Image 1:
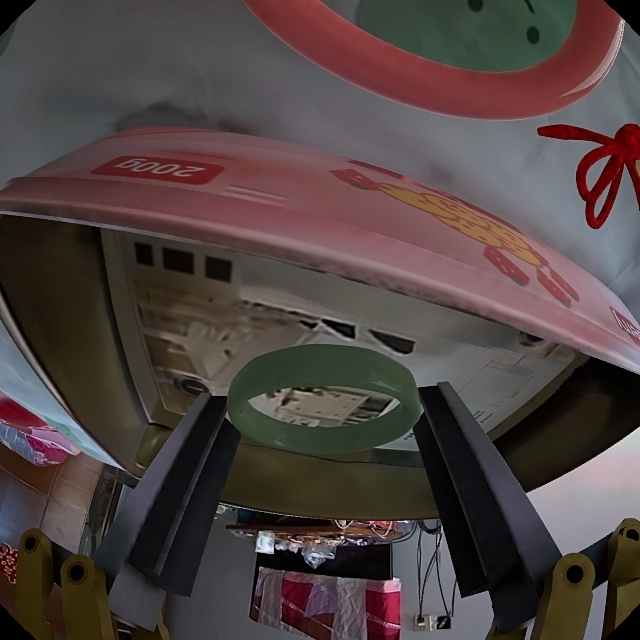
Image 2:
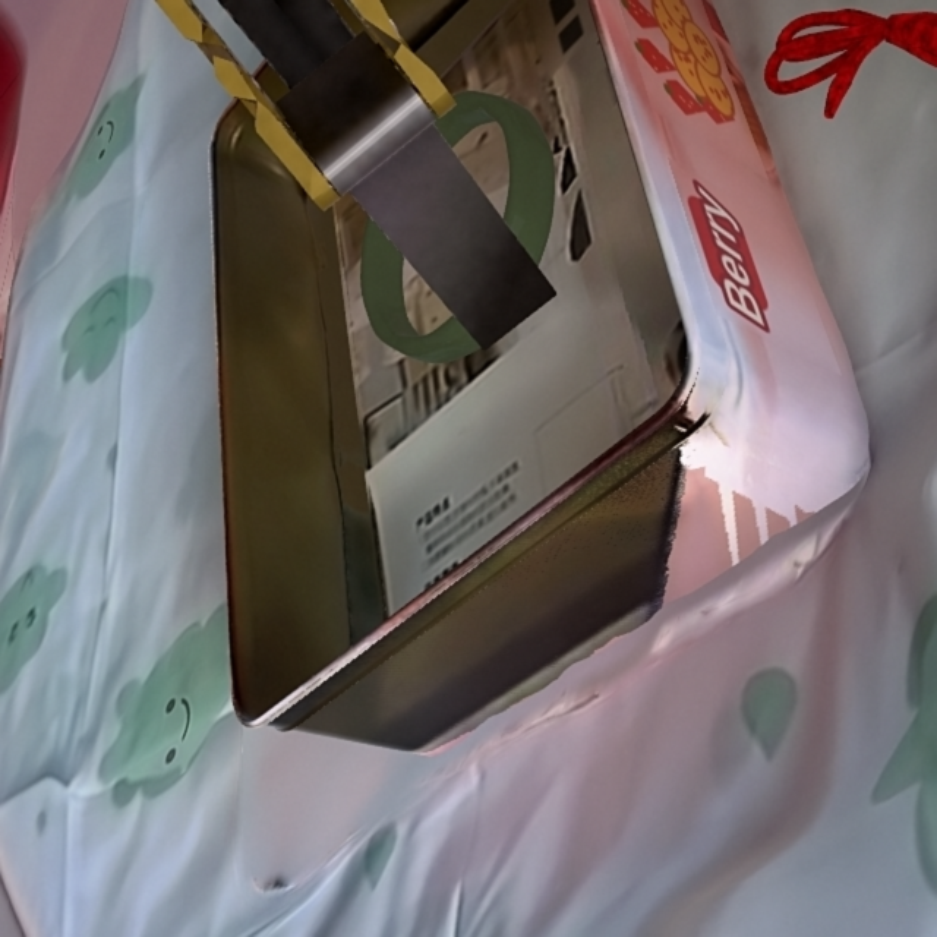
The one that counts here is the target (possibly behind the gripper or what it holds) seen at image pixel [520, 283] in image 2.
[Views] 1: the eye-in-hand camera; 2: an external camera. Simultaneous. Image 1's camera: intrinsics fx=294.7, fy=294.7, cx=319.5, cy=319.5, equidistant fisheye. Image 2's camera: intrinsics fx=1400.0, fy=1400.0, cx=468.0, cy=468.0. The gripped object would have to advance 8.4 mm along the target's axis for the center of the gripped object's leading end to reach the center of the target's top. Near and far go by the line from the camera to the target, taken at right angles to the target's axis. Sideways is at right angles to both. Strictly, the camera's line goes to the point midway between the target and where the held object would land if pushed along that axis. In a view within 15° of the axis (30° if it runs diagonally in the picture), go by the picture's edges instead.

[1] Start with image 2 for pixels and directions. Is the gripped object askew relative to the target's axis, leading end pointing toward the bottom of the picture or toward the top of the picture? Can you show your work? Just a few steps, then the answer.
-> Leading end at (471, 235)
10 mm back along its center line: (440, 223)
If it were straight, that would be at (441, 220)
The difference has a component of 3.4 px toward the bottom of the picture
At about 3.98 px/mm, that's 3.4 / 3.98 = 0.9 mm
Its back end leans asin(0.9 / 10) = 5° that way, so its leading end points toward the top of the picture
So: up
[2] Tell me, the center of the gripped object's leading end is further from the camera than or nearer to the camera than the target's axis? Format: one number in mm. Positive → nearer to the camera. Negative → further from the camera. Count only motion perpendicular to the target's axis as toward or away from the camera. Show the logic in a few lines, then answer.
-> Image 2: leading end at (471, 235), target at (520, 283)
Image 1: leading end at (324, 397), target at (371, 378)
Let g be the gap along the axis, d the offset away from image 2's camera, and s the offset downward in image 2
s ≈ -5.7 mm
In image 2 it looks 16.8 mm out along the axis: 0.82 g + 0.57 d + 0.01 s = 16.8
In image 1 it looks -18.2 mm across the axis (right is positive): -0.98 d + 0.18 s = -18.2
Solving: g = 8.4 mm, d = 17.5 mm
So: -17.5
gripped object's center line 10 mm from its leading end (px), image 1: (324, 421)
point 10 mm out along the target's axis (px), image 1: (373, 400)
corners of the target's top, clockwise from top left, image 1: (114, 140), (620, 308), (455, 454), (164, 409)
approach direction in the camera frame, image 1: [0.05, -0.69, 0.73]
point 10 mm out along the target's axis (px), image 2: (490, 269)
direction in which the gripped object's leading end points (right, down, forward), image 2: [0.79, 0.20, 0.58]
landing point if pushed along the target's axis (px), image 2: (496, 246)
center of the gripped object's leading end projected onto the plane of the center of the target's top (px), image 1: (324, 378)
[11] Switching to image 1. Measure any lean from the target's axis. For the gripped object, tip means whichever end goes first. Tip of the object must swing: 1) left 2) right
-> 2
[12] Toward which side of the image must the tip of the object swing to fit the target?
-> Right
